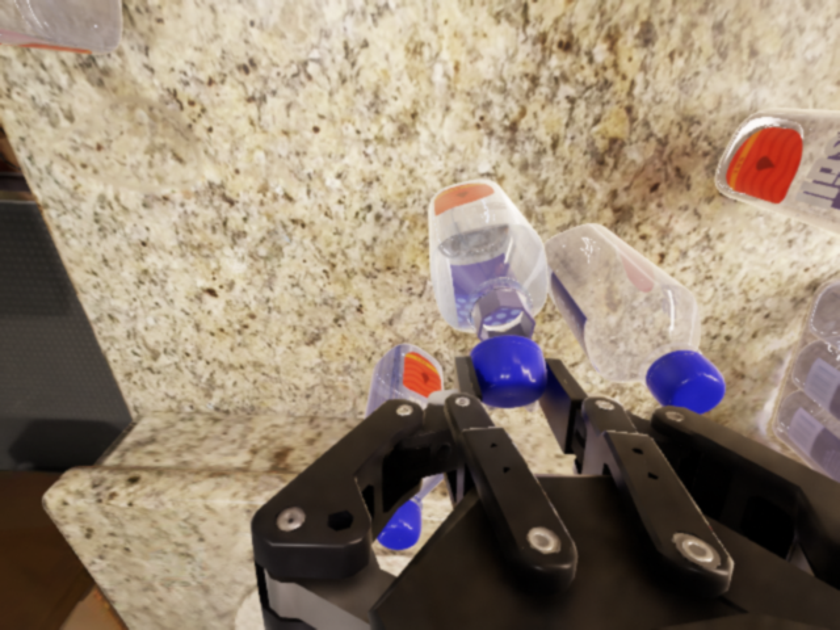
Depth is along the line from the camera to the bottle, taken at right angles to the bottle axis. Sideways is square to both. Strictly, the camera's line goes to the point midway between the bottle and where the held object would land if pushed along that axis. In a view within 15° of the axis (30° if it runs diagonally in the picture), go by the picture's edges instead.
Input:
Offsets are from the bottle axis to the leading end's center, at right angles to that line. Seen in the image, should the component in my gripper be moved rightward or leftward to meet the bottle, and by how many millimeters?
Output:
Rightward, 3.8 mm
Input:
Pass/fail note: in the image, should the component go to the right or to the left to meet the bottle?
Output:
To the right
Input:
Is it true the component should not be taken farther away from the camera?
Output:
Yes
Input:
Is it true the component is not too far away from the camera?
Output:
No
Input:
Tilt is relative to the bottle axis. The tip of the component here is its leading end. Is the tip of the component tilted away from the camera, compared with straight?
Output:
No
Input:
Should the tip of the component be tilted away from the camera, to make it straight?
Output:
Yes
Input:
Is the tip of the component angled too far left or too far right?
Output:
Too far right
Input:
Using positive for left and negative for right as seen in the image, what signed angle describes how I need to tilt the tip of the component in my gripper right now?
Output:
10°
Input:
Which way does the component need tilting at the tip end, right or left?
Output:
Left
